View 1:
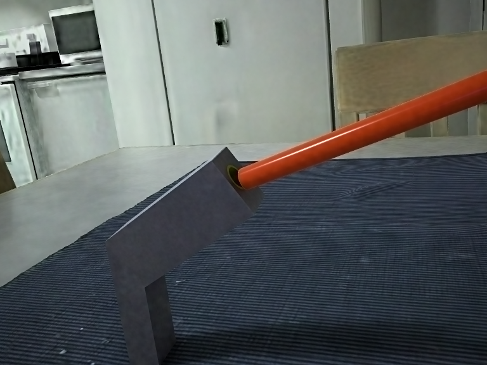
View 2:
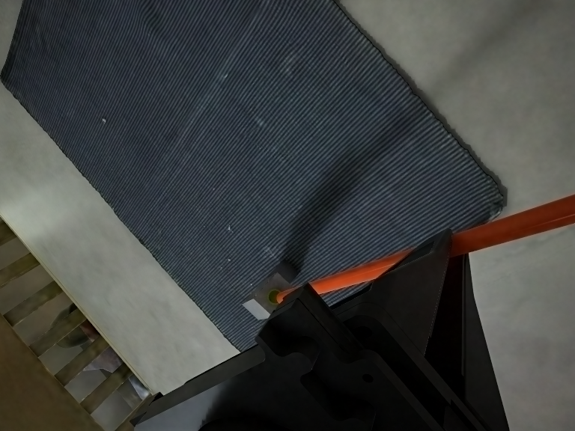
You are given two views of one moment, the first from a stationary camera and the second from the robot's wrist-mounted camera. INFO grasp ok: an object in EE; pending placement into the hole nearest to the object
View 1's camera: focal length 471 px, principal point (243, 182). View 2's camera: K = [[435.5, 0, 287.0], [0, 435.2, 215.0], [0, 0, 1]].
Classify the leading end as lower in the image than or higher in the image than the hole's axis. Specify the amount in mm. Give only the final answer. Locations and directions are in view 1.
2.3 mm lower
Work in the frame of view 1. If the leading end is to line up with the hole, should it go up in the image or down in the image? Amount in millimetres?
2.3 mm up
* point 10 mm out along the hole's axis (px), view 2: (277, 295)
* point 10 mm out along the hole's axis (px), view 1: (256, 162)
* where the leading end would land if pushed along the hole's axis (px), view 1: (237, 184)
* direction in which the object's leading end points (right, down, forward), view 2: [-0.45, 0.29, 0.84]
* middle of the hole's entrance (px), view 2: (275, 296)
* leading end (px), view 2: (281, 298)
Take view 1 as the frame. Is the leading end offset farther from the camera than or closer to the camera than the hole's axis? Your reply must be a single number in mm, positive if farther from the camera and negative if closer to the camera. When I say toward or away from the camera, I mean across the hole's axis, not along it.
-3.6
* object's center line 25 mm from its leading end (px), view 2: (298, 293)
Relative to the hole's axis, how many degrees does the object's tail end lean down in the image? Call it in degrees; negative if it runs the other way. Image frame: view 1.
12
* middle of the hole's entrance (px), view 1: (236, 177)
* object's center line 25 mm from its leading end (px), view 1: (302, 156)
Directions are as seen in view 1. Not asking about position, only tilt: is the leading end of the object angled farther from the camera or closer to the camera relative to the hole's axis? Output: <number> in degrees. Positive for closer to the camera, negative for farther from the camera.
-6
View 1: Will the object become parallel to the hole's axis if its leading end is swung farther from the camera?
no
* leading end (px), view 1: (244, 179)
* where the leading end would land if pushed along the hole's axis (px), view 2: (280, 298)
